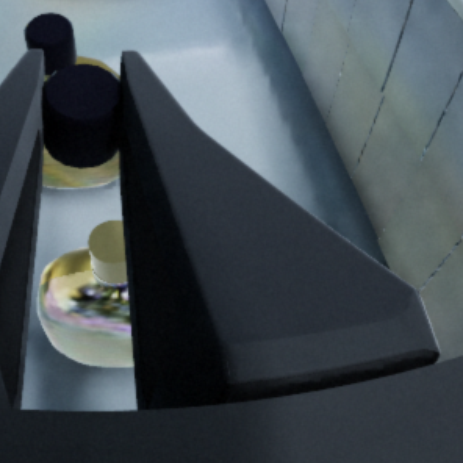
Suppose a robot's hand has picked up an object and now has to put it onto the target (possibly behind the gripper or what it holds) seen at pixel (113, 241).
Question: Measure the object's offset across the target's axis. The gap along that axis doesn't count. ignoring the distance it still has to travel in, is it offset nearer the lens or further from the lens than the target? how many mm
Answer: further from the lens, 6.2 mm
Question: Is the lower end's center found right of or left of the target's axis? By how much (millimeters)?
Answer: 2.9 mm left
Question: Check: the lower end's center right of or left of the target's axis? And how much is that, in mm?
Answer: 2.9 mm left
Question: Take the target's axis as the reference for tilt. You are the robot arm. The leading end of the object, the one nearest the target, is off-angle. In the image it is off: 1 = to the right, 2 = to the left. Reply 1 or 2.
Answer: 2
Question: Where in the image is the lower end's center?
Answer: (82, 137)
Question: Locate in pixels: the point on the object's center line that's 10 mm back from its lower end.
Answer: (83, 104)
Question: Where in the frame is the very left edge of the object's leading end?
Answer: (42, 140)
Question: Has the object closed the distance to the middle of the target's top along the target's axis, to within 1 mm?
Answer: No
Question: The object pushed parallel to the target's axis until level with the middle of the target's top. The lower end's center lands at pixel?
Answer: (97, 220)
